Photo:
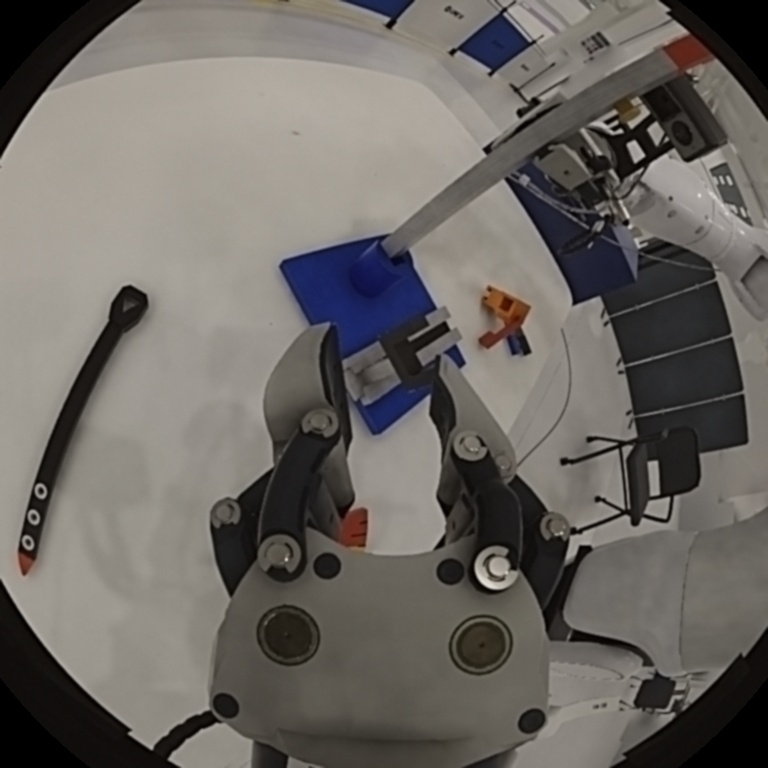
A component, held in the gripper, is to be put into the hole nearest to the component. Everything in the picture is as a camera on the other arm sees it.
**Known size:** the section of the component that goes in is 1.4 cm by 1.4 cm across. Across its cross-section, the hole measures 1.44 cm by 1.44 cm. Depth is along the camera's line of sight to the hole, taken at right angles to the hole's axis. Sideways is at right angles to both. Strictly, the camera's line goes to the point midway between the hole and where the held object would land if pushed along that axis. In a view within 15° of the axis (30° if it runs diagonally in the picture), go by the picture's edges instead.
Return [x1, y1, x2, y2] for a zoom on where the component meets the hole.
[340, 180, 440, 280]
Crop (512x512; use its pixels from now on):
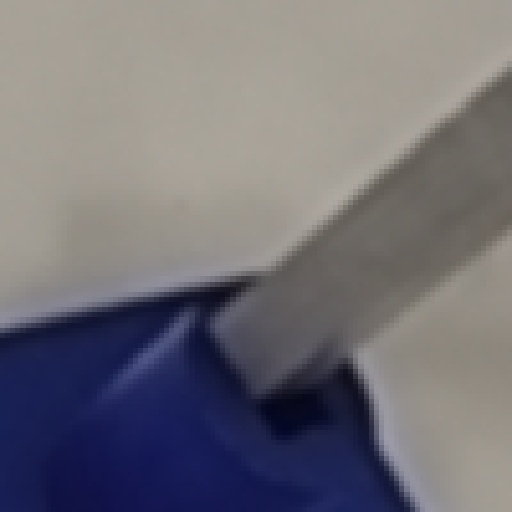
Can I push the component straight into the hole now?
No. Move the component 6.1 mm toward the bottom of the picture and 1.0 mm away from the viewer. Then push it straight in.
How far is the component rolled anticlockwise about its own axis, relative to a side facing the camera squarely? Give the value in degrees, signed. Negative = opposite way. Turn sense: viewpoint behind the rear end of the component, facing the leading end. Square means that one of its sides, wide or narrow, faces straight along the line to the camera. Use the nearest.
-16
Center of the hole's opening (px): (285, 388)
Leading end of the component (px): (259, 356)
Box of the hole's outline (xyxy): [227, 338, 341, 440]
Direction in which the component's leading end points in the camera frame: [-0.59, 0.25, 0.77]
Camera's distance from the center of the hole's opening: 25.9 cm
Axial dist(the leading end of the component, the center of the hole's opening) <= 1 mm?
Yes
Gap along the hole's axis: 0.9 mm
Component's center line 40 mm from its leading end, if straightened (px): (438, 211)
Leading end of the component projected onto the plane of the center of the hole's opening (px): (255, 359)
